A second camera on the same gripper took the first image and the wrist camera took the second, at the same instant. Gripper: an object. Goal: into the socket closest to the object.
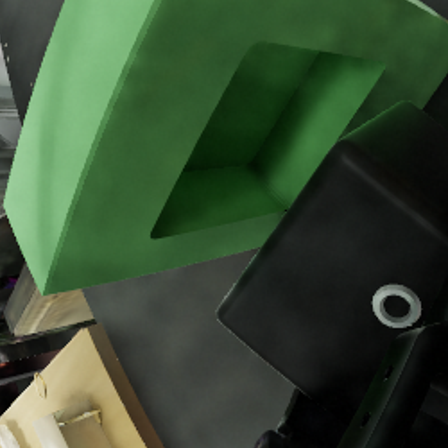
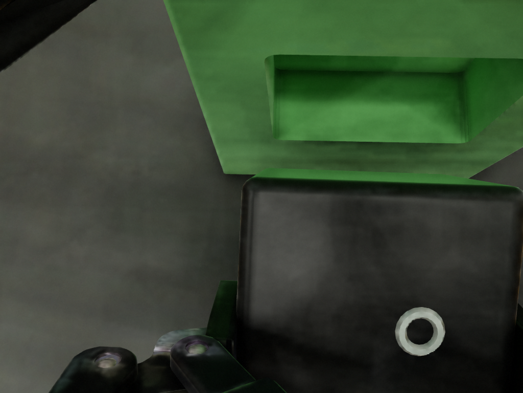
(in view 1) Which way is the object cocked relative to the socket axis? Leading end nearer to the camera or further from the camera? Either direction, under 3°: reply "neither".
nearer
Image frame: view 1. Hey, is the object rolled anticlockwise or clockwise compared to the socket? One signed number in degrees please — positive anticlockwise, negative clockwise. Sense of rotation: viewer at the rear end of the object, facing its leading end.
0
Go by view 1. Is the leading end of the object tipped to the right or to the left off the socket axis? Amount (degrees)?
left, 7°
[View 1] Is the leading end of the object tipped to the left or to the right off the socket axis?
left
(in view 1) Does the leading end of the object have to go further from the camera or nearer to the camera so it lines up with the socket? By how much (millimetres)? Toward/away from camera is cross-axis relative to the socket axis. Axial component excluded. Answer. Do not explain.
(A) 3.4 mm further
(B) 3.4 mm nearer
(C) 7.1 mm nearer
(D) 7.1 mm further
C
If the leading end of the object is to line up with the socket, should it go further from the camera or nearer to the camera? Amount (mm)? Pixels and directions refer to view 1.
nearer, 7.1 mm
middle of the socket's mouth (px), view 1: [275, 146]
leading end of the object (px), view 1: [315, 198]
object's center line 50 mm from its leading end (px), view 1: [432, 291]
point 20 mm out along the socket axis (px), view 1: [313, 185]
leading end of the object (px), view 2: [367, 175]
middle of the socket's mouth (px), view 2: [386, 108]
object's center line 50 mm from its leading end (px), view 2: [359, 326]
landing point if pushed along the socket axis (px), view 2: [366, 113]
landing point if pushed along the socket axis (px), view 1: [277, 158]
